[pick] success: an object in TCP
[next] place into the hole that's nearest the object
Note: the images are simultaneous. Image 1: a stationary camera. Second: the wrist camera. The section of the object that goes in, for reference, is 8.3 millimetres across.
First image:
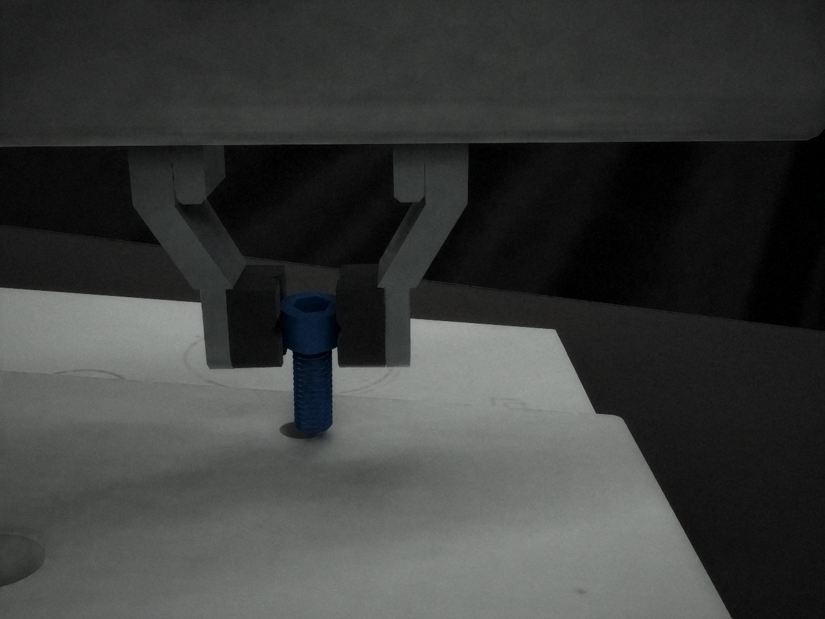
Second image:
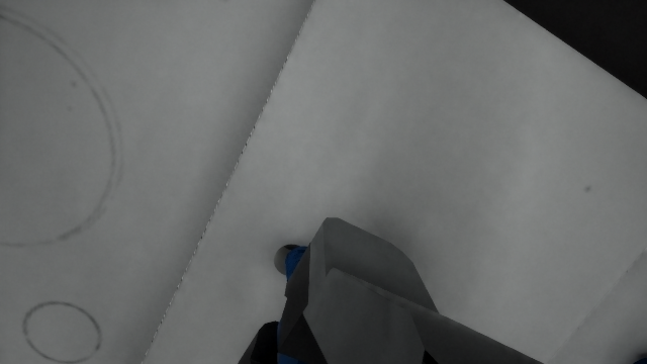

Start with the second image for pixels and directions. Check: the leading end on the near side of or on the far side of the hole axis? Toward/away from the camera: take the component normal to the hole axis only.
Near side

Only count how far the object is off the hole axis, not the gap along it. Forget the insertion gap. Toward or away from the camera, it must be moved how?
Away from the camera

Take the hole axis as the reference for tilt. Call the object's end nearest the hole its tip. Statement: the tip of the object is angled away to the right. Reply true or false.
false

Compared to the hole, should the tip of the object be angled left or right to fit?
Right.

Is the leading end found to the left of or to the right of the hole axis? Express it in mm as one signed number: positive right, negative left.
2.5

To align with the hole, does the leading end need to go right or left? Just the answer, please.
Left

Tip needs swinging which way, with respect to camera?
Away from the camera.

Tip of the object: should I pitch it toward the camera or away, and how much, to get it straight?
Away, 6.8°
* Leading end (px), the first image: (313, 423)
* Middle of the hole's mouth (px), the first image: (300, 429)
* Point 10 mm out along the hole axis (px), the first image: (303, 386)
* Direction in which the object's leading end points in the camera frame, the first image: [-0.02, 0.90, 0.44]
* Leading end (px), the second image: (301, 259)
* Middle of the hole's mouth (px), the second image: (291, 260)
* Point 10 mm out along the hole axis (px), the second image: (289, 283)
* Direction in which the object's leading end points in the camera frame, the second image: [-0.16, -0.38, 0.91]
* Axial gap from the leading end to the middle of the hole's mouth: 2.4 mm
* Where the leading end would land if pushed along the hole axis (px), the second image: (301, 254)
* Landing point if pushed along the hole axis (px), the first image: (312, 433)
